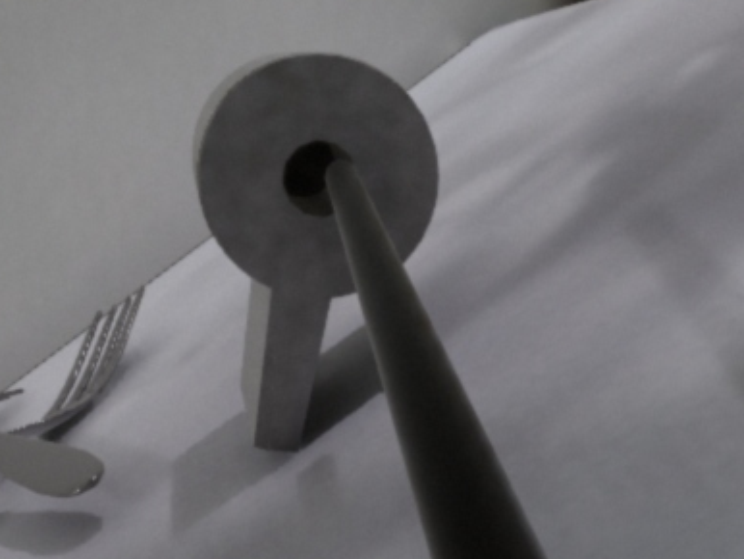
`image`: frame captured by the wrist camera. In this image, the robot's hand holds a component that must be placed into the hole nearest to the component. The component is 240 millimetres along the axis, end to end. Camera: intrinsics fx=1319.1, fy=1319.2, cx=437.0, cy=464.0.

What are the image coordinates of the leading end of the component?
(340, 174)
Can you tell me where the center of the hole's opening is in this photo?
(320, 179)
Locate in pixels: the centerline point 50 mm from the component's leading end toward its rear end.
(378, 272)
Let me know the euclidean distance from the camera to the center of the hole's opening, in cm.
19.8 cm
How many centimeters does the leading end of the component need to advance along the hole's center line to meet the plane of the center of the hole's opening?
Unclear when looking along the axis: about 0 to 1.2 cm. A side view would help.
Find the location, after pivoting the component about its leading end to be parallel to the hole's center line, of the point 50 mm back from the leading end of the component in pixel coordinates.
(400, 216)
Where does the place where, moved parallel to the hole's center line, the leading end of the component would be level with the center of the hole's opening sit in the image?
(332, 169)
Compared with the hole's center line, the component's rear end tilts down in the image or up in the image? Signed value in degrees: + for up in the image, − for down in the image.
-7
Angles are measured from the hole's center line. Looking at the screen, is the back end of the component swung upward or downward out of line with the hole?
downward
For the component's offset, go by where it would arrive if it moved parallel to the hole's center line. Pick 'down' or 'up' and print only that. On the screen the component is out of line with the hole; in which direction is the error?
up
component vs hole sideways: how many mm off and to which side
2 mm, right
